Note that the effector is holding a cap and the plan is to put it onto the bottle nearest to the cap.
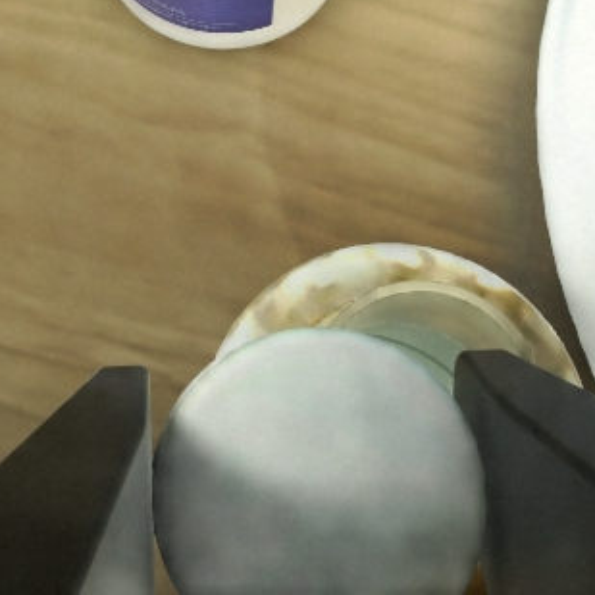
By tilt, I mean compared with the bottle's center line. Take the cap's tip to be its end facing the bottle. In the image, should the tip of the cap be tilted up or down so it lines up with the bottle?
down

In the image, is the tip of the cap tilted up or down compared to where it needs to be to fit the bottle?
up

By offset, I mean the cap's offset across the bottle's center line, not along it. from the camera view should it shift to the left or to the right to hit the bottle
to the right

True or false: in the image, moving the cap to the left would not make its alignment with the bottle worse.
False

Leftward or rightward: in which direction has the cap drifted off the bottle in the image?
Leftward

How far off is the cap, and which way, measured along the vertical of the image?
9 mm toward the bottom

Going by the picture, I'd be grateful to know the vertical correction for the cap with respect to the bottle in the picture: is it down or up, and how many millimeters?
Up, 9 mm
